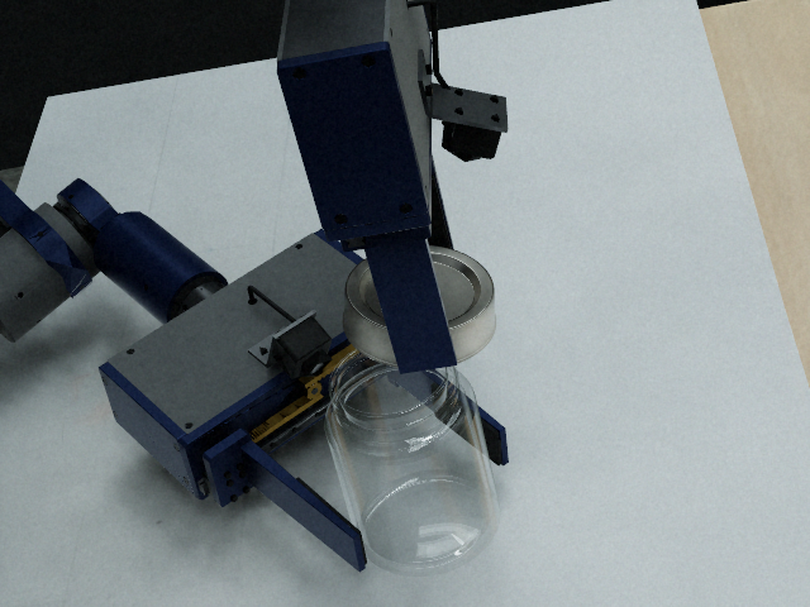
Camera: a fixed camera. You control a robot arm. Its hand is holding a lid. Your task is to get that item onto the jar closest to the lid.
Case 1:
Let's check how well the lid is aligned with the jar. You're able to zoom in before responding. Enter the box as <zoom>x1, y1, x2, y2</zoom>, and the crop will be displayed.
<zoom>280, 160, 600, 480</zoom>
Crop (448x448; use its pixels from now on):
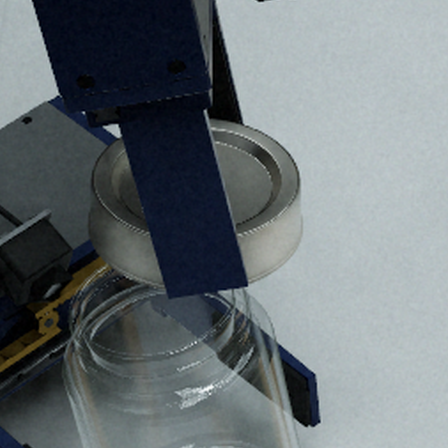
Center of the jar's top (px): (154, 299)
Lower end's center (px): (195, 225)
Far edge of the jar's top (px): (142, 246)
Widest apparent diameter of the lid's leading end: 215 px
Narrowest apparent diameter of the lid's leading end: 133 px
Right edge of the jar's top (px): (241, 277)
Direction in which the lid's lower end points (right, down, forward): [0.00, 0.79, 0.61]
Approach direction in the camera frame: [0.19, 0.79, 0.59]
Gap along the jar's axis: 16 mm
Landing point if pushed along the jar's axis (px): (203, 260)
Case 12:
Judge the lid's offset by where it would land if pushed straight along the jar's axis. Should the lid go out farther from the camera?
No
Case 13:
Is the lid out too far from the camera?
Yes
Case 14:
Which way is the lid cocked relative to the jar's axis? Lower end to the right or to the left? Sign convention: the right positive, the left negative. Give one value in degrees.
-11
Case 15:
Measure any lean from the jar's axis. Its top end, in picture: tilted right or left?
right
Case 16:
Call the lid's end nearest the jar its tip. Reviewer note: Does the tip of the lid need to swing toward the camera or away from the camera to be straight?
The tip needs to swing 3° toward the camera.
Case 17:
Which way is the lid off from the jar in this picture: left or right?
right
